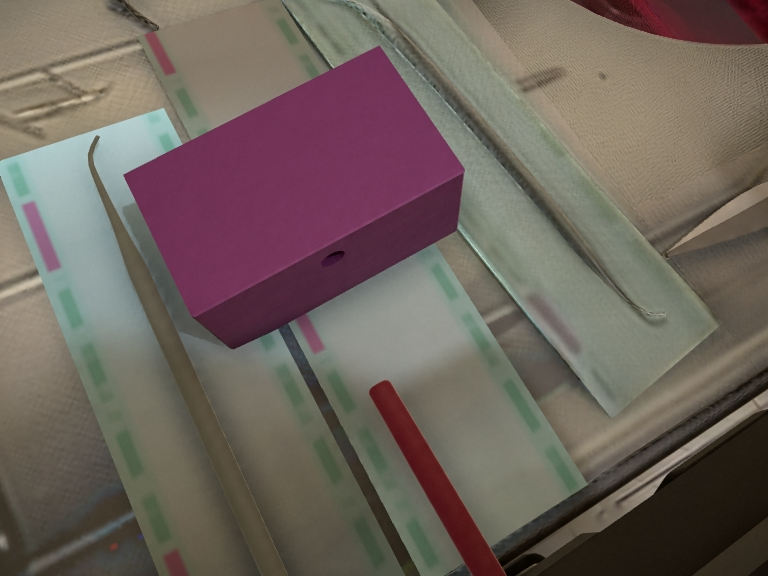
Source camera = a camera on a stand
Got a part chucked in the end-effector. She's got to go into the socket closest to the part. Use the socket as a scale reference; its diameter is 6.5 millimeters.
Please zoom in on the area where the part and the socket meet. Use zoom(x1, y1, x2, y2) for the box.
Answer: zoom(180, 220, 510, 550)
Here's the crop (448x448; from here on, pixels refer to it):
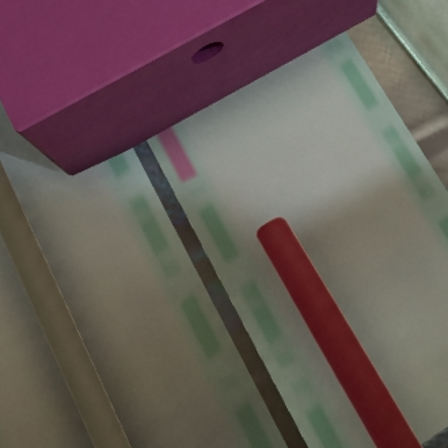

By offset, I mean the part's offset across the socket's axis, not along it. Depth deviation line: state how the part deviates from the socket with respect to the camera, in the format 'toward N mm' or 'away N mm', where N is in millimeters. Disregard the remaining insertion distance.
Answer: toward 2 mm

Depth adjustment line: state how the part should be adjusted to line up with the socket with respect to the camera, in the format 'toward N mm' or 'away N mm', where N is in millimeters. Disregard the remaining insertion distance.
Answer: away 2 mm

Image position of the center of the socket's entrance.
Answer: (207, 52)

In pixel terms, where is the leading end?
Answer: (268, 224)

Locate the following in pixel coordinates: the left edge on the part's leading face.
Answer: (254, 232)

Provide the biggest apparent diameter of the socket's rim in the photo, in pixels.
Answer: 37 px

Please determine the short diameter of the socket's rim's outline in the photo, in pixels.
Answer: 14 px

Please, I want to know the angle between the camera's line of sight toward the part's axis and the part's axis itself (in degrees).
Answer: 80°

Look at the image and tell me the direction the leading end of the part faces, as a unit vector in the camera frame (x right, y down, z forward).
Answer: [-0.50, -0.81, 0.29]

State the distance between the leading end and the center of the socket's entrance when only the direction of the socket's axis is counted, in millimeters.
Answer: 32 mm

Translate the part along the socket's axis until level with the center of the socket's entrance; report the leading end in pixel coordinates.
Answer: (178, 64)
